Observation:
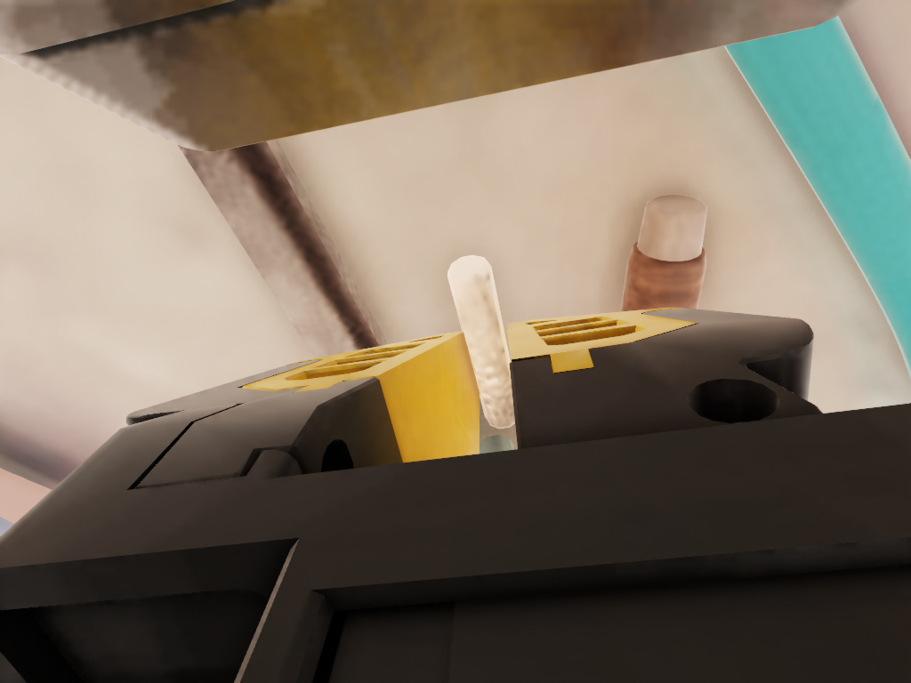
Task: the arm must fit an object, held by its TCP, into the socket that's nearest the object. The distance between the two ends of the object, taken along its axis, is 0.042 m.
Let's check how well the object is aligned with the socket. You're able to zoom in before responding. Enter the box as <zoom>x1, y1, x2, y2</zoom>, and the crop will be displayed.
<zoom>400, 240, 630, 470</zoom>
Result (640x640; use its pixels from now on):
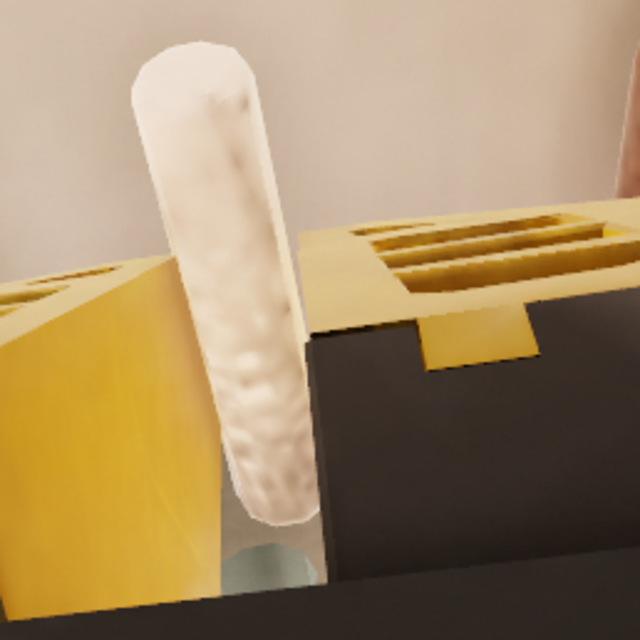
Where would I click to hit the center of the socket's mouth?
(262, 583)
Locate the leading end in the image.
(287, 495)
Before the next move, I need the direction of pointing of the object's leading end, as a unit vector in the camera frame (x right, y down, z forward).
[0.20, 0.73, 0.65]
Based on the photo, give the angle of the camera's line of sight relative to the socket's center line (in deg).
45
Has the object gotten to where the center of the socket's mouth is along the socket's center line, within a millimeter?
No
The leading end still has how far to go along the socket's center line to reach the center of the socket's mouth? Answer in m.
0.012 m
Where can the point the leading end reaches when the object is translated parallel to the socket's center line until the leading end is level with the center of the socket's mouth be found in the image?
(311, 600)
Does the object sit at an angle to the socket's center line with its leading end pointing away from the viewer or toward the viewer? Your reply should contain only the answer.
Away
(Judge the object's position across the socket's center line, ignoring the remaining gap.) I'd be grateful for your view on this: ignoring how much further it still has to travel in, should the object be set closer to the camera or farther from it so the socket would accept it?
farther
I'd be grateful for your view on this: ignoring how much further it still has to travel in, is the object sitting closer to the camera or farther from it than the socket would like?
closer
